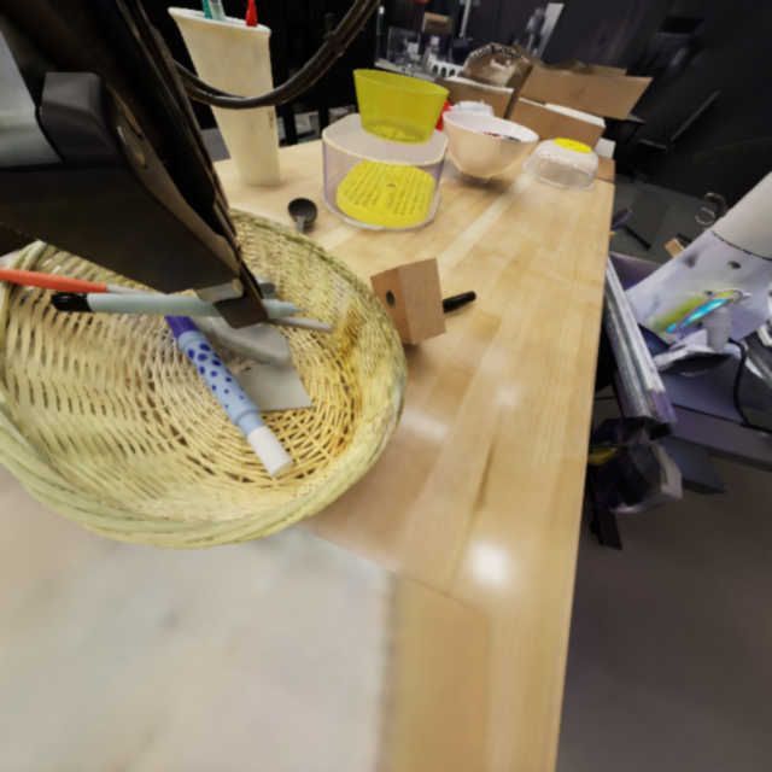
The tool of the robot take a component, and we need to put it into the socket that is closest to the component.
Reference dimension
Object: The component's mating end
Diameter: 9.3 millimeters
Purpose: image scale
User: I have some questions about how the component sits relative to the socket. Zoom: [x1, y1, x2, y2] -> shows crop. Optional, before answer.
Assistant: [250, 200, 440, 390]
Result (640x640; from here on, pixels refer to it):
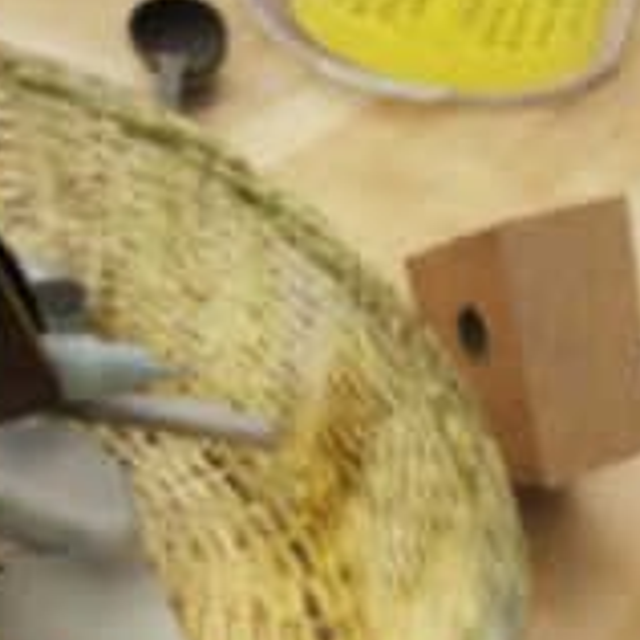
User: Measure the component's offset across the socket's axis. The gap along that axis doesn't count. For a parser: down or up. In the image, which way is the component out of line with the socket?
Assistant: up
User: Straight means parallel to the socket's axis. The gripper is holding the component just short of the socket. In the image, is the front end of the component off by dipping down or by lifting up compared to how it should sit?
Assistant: down
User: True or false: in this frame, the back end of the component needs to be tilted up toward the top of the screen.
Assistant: False
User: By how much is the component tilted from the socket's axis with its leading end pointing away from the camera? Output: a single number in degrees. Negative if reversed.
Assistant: +3
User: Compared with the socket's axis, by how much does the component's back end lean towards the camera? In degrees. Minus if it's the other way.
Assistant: +3
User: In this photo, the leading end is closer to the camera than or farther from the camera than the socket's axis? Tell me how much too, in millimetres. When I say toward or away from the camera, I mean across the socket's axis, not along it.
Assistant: 6 mm farther
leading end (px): [188, 371]
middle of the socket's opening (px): [472, 335]
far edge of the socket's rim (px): [460, 338]
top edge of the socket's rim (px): [466, 308]
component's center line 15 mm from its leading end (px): [107, 368]
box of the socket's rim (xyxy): [458, 308, 486, 362]
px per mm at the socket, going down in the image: 4.8
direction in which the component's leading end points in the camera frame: [0.87, -0.12, 0.48]
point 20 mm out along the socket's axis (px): [393, 357]
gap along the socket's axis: 61 mm
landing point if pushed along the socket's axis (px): [451, 303]
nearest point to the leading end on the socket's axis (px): [207, 409]
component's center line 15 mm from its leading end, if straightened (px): [112, 391]
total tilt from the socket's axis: 16°
